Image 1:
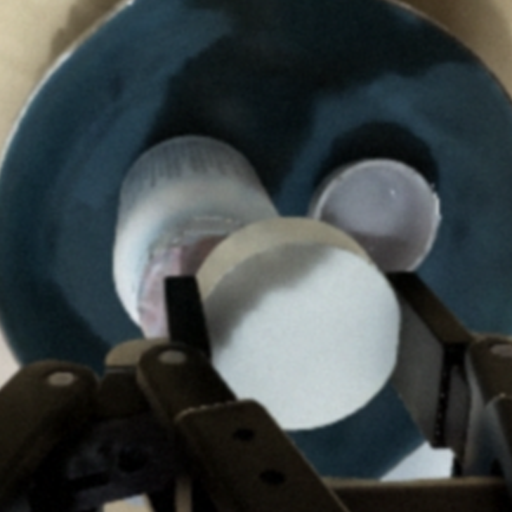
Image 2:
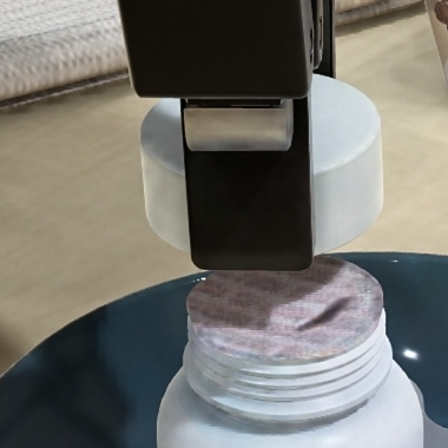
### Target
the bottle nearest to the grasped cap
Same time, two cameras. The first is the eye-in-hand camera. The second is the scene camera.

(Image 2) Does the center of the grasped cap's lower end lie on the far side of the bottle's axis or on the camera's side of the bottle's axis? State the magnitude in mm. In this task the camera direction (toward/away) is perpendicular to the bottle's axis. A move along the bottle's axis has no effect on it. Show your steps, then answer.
Image 2: leading end at (264, 203), bottle at (284, 302)
Image 1: leading end at (284, 307), bottle at (212, 306)
Let g be the gap along the axis, d the offset away from image 2's camera, and s the offset to the right in image 2
s ≈ -2.9 mm
In image 2 it looks 18.4 mm out along the axis: 0.85 g + 0.53 d = 18.4
In image 1 it looks 16.2 mm across the axis (right is positive): 1.0 d - 0.07 s = 16.2
Solving: g = 11.7 mm, d = 16.0 mm
Answer: far side, 16.0 mm
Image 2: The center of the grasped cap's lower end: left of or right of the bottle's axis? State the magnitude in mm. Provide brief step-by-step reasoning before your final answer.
Leading end at (264, 203), bottle at (284, 302)
Gap along the axis ≈ 11.7 mm
Pushed straight on, it lands at (266, 257)
Its miss has a component of 15.6 px left
Scale that way ≈ 5.39 px/mm
Offset = 15.6 / 5.39 = 2.9 mm
Answer: left, 2.9 mm
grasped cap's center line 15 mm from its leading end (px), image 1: (297, 336)
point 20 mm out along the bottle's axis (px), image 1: (219, 344)
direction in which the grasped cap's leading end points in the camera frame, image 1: [0.00, -0.30, 0.95]
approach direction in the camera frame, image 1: [0.00, -0.32, 0.95]
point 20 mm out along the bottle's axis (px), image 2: (280, 206)
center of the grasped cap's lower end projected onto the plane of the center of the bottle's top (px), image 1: (276, 287)
